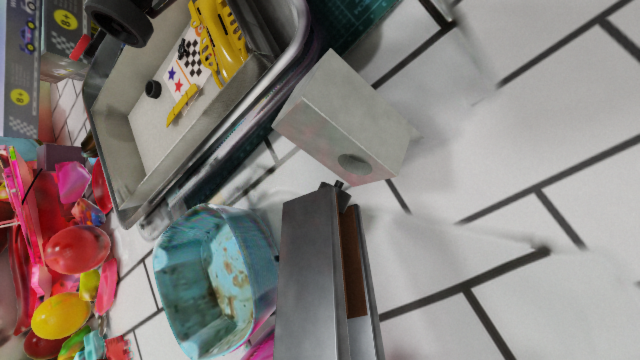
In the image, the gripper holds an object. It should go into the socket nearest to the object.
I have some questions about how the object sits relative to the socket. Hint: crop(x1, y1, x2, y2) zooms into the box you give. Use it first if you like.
crop(300, 130, 400, 230)
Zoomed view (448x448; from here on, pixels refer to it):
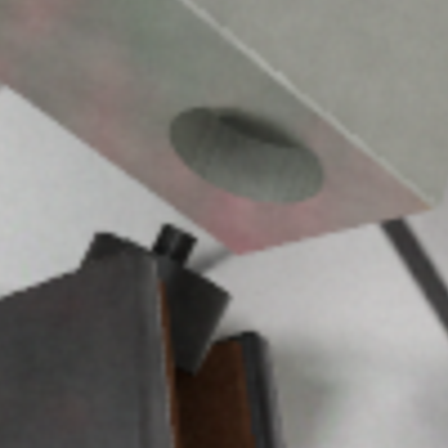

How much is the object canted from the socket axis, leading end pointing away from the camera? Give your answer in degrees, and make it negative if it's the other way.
-17.1

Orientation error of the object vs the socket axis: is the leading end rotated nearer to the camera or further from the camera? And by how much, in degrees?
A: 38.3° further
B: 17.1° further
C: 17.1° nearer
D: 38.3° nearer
C

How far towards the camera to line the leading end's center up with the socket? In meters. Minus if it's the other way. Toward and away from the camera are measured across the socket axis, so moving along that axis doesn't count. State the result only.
0.0022

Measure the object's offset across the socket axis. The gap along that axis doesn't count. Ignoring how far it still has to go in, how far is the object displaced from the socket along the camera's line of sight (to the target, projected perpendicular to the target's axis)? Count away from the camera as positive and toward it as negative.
+2.2 mm

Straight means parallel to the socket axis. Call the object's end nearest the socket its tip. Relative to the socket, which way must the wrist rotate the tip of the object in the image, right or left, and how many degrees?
Left, 3.3 degrees

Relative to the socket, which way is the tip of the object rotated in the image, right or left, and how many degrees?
Right, 3.3 degrees

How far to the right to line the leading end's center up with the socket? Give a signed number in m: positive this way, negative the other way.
0.0033

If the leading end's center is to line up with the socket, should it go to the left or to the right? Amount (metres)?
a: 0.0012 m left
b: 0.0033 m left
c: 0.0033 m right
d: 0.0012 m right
c

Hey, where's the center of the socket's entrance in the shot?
(245, 157)

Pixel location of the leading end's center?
(180, 231)

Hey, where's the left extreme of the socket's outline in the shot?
(169, 126)

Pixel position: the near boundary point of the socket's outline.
(263, 116)

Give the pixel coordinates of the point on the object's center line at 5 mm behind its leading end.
(159, 274)

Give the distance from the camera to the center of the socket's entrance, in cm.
12.5 cm

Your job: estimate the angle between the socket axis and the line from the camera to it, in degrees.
59.8°

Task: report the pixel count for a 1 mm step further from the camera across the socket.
4.7

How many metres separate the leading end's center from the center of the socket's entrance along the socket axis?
0.0101 m

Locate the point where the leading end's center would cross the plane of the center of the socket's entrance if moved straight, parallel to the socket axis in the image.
(213, 155)

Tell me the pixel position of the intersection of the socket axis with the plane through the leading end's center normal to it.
(213, 235)
